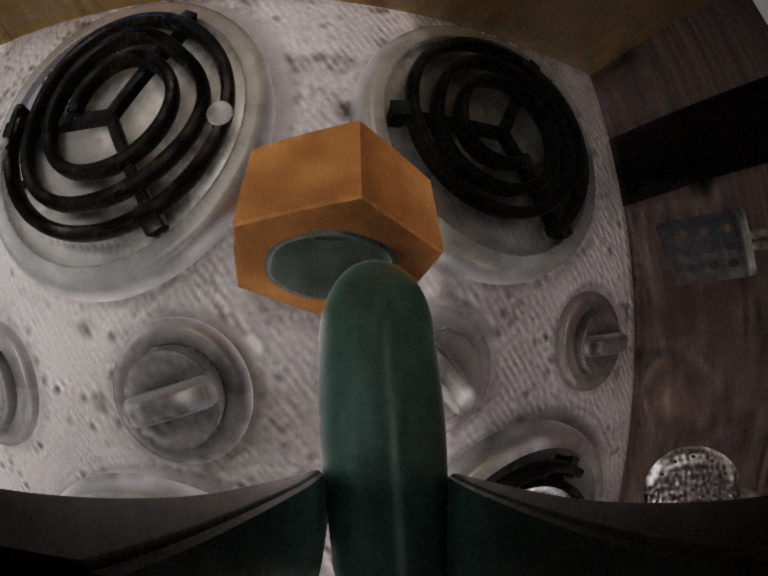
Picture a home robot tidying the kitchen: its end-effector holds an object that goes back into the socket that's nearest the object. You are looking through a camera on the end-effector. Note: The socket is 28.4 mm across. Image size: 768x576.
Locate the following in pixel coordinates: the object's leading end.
(372, 264)
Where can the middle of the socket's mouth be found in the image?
(331, 271)
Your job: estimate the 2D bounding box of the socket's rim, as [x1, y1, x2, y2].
[270, 234, 392, 297]
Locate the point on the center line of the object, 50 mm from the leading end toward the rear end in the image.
(388, 505)
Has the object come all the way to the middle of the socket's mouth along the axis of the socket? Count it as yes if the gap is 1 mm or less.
yes
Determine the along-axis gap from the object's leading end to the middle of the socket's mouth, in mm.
0.7 mm
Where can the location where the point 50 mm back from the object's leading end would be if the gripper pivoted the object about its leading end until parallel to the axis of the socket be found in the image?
(387, 508)
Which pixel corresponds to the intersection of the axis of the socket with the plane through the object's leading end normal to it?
(331, 273)
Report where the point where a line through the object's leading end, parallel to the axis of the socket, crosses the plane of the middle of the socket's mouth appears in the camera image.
(372, 261)
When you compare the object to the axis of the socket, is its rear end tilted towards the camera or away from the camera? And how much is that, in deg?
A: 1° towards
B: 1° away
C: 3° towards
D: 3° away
D
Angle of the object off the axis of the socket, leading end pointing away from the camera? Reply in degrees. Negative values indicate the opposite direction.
-3
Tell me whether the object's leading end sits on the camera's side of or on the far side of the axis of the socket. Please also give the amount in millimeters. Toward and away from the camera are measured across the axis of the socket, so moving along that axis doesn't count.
camera's side, 3.7 mm
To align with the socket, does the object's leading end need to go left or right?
left
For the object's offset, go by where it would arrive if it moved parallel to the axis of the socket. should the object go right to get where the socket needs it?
no
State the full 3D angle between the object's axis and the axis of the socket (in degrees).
3°
